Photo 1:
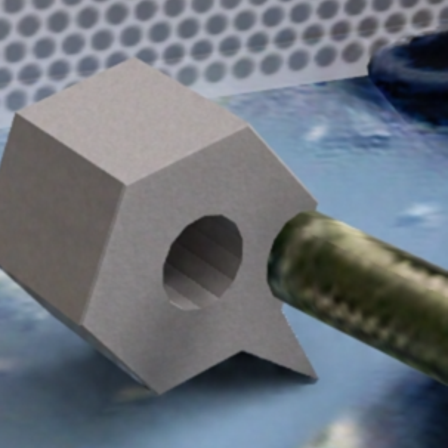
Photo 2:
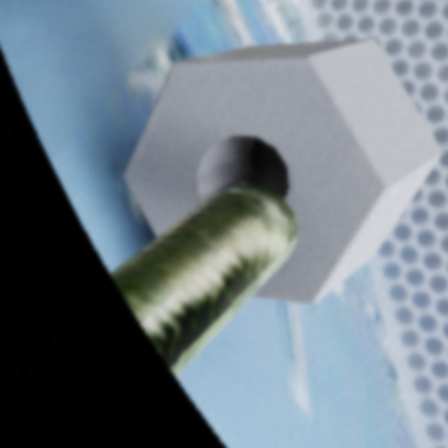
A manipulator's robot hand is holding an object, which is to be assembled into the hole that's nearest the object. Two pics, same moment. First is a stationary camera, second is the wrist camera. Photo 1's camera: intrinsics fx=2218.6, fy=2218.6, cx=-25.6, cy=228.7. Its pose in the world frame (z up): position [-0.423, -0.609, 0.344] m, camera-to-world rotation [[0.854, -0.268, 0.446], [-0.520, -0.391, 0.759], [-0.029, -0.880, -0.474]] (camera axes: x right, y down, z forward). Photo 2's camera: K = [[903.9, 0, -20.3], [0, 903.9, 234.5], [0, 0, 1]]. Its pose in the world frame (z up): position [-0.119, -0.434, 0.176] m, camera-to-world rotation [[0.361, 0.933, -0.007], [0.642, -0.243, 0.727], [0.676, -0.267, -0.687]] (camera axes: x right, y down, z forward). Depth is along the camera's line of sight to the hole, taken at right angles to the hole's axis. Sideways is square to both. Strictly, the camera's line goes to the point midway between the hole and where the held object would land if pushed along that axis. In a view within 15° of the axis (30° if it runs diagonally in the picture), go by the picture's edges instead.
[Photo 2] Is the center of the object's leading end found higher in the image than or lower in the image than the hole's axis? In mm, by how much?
12.0 mm lower
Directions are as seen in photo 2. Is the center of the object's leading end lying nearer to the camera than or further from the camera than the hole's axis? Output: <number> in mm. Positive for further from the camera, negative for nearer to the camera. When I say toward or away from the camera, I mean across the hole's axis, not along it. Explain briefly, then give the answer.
Photo 2: leading end at [248, 227], hole at [241, 181]
Photo 1: leading end at [299, 256], hole at [203, 262]
Let g be the gap along the axis, d the offset away from photo 2's camera, and s the offset downward in photo 2
s ≈ 12.0 mm
In photo 2 it looks 3.5 mm out along the axis: 0.46 g + 0.89 d - 0.04 s = 3.5
In photo 1 it looks 19.6 mm out along the axis: 0.72 g + 0.54 d + 0.44 s = 19.6
Solving: g = 27.0 mm, d = -9.5 mm
=> -9.5
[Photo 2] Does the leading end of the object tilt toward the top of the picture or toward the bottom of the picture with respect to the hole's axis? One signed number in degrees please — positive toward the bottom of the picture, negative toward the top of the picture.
-6
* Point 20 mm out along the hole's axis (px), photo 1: [248, 293]
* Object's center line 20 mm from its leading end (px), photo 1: [355, 283]
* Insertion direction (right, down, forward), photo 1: [-0.52, -0.39, 0.76]
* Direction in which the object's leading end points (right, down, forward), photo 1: [-0.60, -0.33, 0.72]
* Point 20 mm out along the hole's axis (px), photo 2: [209, 196]
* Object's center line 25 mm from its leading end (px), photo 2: [210, 262]
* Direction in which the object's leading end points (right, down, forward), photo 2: [0.58, -0.33, 0.75]
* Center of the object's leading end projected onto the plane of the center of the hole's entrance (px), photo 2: [289, 205]
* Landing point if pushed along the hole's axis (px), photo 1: [235, 216]
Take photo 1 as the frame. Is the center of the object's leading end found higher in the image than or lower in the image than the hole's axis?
Higher
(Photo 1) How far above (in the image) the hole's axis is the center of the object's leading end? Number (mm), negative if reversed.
15.2
